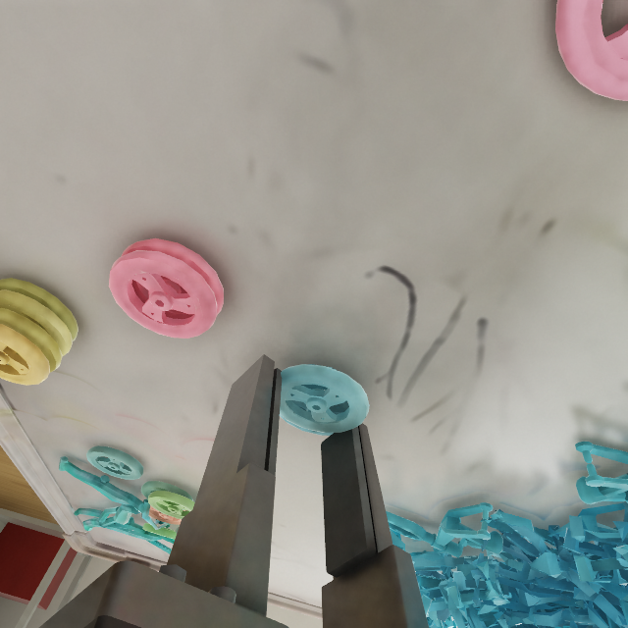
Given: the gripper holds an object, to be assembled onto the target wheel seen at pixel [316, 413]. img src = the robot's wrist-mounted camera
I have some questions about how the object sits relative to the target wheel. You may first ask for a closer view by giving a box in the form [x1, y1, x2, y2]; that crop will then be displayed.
[240, 290, 410, 460]
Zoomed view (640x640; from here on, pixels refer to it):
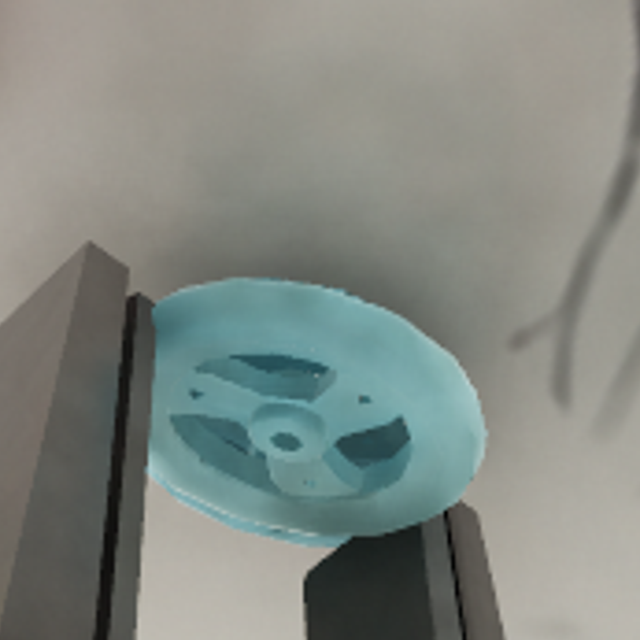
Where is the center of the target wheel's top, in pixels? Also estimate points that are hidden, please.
(285, 463)
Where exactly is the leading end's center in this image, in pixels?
(298, 390)
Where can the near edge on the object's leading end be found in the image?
(325, 276)
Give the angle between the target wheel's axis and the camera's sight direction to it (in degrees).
59
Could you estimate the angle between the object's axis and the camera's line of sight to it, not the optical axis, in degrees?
56
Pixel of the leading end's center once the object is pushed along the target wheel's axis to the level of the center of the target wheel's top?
(300, 383)
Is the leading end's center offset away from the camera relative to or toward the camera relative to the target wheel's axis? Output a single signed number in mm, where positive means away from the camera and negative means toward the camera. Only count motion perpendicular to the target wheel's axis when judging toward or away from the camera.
-12
